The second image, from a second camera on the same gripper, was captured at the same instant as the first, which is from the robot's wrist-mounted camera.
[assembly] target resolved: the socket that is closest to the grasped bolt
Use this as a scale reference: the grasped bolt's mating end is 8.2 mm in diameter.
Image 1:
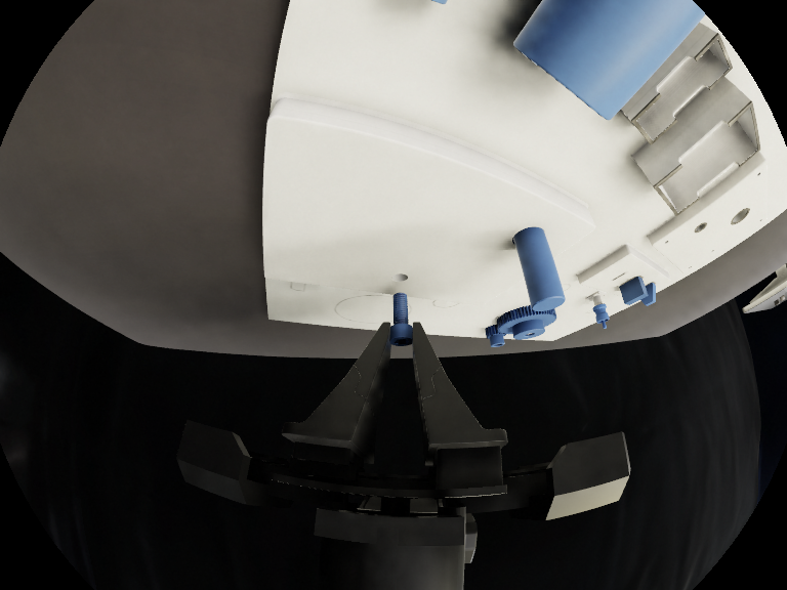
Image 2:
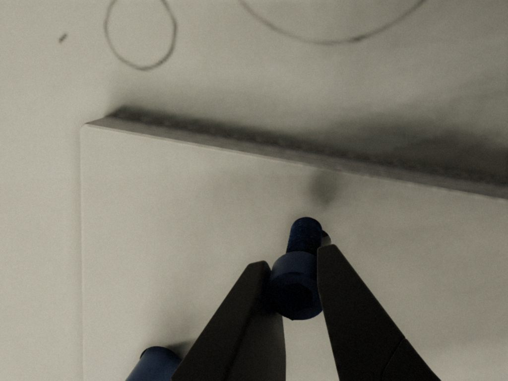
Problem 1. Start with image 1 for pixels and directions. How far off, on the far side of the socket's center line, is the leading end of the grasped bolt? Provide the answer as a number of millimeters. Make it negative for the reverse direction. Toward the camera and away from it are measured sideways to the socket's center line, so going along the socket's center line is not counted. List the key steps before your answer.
Image 1: leading end at (400, 296), socket at (399, 277)
Image 2: leading end at (306, 229), socket at (315, 243)
Let g be the gap along the axis, d the offset away from image 1's camera, and s the offset to the right in image 1
s ≈ -0.4 mm
In image 1 it looks 10.5 mm out along the axis: 0.88 g + 0.47 d = 10.5
In image 2 it looks -2.9 mm out along the axis: 0.43 g - 0.81 d + 0.4 s = -2.9
Solving: g = 7.9 mm, d = 7.6 mm
So: 7.6
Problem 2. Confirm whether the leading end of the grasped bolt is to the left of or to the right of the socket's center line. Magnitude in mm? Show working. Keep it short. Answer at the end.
Leading end at (400, 296), socket at (399, 277)
Gap along the axis ≈ 7.9 mm
Pushed straight in, it lands at (399, 284)
Its miss has a component of 0.7 px left
Scale that way ≈ 1.75 px/mm
Offset = 0.7 / 1.75 = 0.4 mm
So: 0.4 mm left
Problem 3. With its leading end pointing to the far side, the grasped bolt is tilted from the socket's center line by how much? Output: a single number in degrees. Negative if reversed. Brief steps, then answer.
If it were straight, the grasped bolt would be seen about 66° from end-on
It's seen about 58° from end-on
Its rear end leans 66 - 58 = 8° to the near side, so its leading end points to the far side
So: 8
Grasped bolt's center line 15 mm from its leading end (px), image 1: (400, 319)
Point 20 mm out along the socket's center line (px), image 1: (401, 311)
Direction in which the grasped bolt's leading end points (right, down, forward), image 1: [-0.02, -0.85, 0.53]
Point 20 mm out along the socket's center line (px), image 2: (307, 277)
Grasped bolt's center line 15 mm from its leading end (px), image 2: (301, 261)
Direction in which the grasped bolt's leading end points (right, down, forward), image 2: [0.18, -0.42, 0.89]
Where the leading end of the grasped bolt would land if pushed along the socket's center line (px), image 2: (310, 218)
